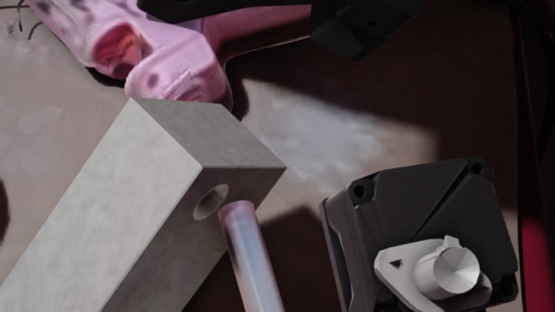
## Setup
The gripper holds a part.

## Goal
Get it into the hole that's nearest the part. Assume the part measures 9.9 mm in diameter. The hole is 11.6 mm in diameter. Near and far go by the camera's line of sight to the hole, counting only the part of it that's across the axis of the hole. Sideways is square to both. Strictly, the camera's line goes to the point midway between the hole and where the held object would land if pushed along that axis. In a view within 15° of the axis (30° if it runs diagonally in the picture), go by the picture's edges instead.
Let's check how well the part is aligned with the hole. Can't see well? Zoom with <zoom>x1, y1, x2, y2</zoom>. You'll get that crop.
<zoom>180, 82, 410, 312</zoom>
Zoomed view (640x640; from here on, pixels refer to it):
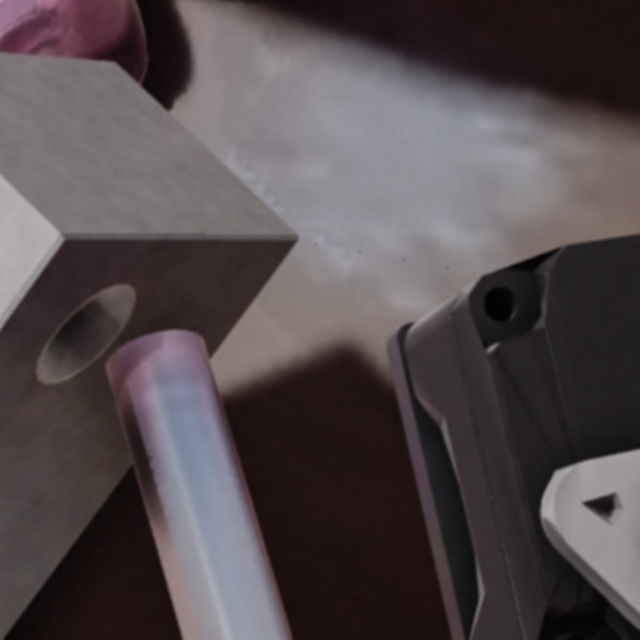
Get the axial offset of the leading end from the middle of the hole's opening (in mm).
5
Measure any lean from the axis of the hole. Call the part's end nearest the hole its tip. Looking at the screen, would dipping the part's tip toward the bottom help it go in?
Yes
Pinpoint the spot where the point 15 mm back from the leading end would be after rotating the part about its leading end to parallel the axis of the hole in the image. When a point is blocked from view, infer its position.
(258, 456)
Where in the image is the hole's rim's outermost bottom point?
(43, 377)
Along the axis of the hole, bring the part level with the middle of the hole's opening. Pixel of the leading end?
(120, 321)
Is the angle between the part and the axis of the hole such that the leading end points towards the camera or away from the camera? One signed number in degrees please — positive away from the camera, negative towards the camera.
7
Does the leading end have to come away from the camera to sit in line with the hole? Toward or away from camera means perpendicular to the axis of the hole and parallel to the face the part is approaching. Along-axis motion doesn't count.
No
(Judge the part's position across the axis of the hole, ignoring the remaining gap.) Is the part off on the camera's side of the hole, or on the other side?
the other side
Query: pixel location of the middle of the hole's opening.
(86, 334)
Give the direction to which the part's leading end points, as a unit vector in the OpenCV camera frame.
[-0.27, -0.85, 0.45]
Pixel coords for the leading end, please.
(154, 355)
